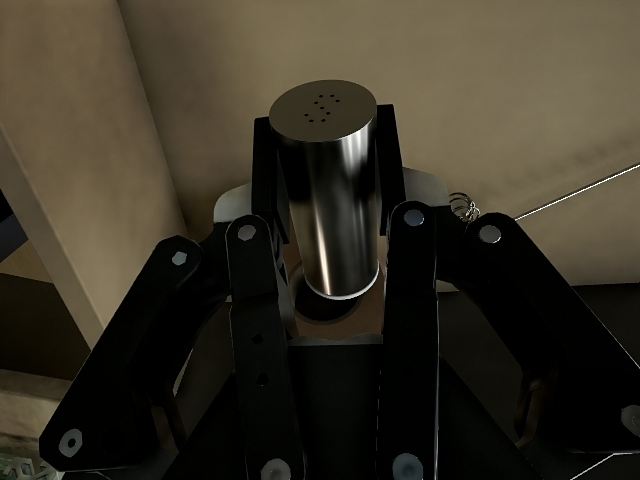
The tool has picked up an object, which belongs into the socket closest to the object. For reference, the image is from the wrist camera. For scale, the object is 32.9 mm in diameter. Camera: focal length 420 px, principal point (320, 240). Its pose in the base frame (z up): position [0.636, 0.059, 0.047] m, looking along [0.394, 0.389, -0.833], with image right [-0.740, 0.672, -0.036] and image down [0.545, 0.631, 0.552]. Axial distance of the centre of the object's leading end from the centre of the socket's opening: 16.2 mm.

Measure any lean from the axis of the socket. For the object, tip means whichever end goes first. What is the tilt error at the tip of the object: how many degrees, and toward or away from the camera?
6° toward the camera
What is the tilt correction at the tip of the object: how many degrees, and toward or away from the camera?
6° away from the camera
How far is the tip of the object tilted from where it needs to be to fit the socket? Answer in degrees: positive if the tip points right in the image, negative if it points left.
-2°
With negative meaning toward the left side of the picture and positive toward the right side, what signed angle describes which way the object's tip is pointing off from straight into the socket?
-2°
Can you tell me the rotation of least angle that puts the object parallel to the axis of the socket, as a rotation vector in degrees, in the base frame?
[-5, 4, 1]
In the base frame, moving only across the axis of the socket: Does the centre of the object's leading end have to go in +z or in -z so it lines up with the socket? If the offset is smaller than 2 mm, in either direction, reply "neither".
neither
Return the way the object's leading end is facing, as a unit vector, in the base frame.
[0.57, 0.77, -0.29]
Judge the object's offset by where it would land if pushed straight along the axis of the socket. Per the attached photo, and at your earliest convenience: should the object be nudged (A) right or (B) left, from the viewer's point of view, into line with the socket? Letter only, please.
B
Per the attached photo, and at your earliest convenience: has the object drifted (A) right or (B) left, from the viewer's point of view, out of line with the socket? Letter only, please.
A
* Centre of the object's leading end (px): (340, 268)
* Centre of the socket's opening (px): (324, 286)
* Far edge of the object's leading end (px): (334, 239)
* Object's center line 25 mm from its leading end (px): (336, 230)
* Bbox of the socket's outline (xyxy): [288, 256, 360, 320]
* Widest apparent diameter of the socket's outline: 72 px
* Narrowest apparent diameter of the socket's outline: 64 px
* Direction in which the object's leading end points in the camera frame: [0.11, 0.64, 0.76]
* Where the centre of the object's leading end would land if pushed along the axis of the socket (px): (343, 284)
